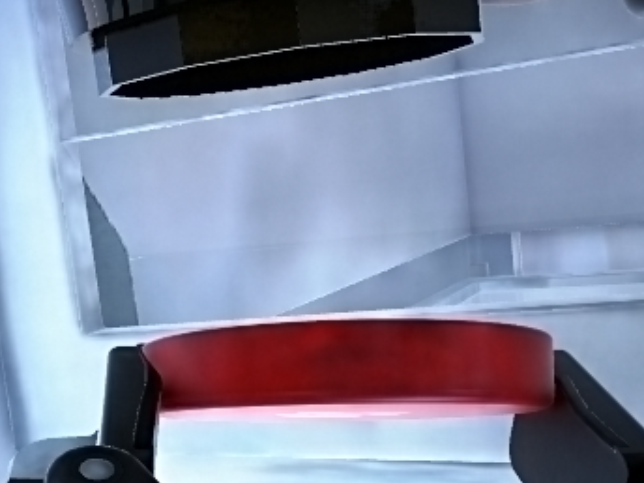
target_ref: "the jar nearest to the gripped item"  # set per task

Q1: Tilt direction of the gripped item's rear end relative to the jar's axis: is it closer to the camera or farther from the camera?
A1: Closer
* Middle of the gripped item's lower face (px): (339,345)
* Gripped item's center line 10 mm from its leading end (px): (341,408)
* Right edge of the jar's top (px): (486,40)
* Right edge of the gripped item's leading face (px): (548,339)
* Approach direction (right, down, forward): [-0.13, -0.98, -0.14]
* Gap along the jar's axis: 43.6 mm
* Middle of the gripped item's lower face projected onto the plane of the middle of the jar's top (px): (309,69)
